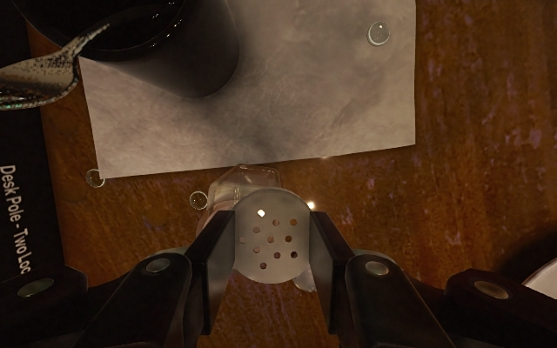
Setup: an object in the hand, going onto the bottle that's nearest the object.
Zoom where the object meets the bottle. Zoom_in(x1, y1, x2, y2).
zoom_in(150, 118, 380, 348)
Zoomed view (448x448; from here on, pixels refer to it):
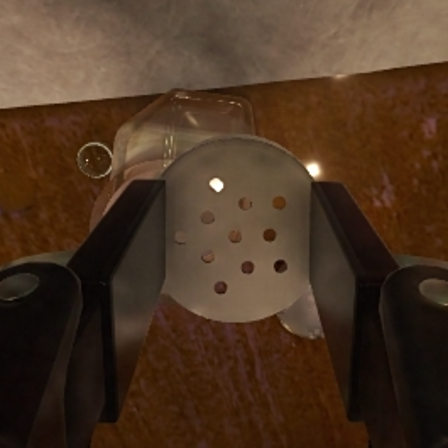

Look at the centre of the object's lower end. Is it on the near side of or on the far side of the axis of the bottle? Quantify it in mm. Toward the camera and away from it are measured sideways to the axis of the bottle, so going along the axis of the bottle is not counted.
8 mm to the near side

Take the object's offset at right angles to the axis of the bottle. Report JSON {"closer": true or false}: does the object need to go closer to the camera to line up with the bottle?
{"closer": false}

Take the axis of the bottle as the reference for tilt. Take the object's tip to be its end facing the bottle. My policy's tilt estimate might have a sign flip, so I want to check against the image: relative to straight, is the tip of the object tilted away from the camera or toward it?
The tip is tilted away from the camera.

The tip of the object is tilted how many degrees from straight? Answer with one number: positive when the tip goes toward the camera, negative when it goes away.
-6.5°
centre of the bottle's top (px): (167, 234)
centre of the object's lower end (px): (236, 219)
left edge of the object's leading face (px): (152, 201)
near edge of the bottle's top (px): (182, 160)
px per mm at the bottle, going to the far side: 3.9
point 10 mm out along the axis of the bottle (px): (159, 255)
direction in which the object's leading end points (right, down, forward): [-0.02, -0.05, 1.00]
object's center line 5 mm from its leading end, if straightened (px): (236, 229)
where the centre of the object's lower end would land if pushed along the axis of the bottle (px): (237, 214)
